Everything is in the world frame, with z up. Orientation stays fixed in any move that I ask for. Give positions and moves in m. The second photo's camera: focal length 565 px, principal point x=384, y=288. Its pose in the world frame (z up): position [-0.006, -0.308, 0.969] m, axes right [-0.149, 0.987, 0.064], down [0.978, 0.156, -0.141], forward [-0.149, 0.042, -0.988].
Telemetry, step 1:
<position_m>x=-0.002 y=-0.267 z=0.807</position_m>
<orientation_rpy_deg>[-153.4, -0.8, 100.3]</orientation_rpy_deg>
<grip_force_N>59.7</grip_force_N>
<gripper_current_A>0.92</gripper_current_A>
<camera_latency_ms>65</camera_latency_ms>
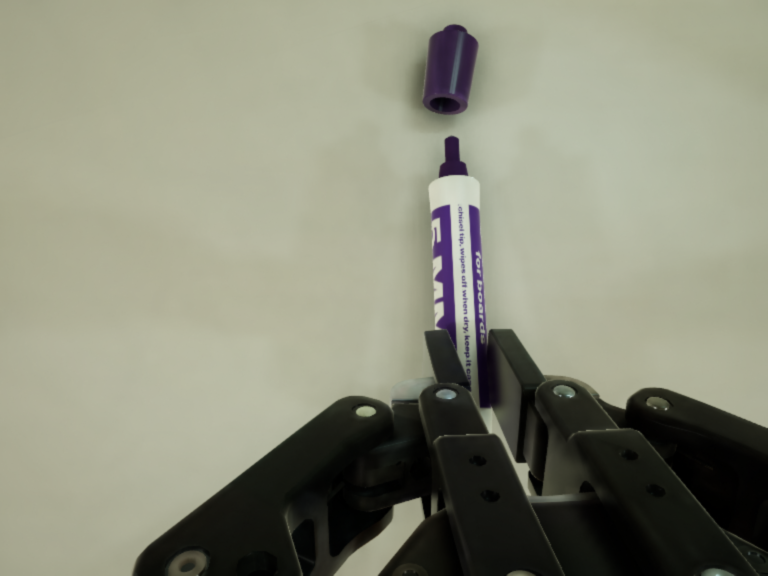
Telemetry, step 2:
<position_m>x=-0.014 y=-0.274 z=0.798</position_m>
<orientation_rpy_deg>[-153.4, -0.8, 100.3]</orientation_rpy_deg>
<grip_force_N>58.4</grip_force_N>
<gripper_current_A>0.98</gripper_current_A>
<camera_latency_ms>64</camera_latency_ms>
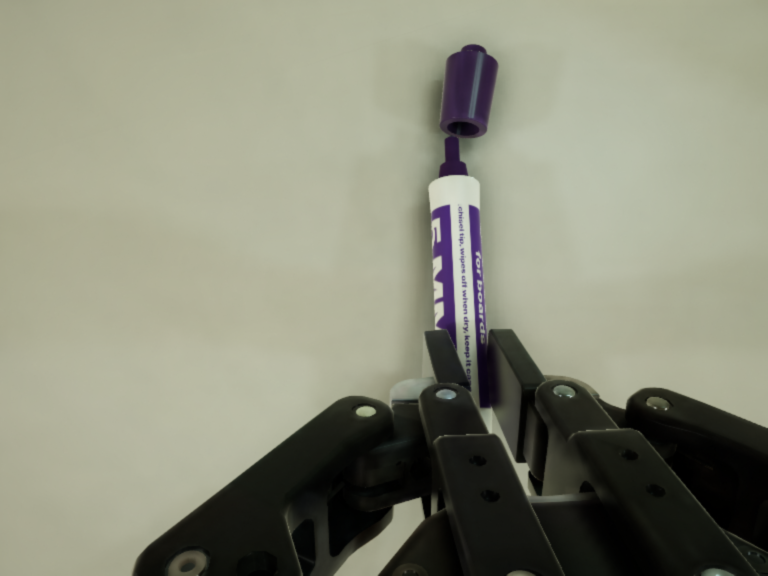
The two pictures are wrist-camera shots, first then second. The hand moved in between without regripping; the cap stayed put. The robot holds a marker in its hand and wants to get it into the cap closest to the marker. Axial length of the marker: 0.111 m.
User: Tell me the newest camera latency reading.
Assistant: 64 ms
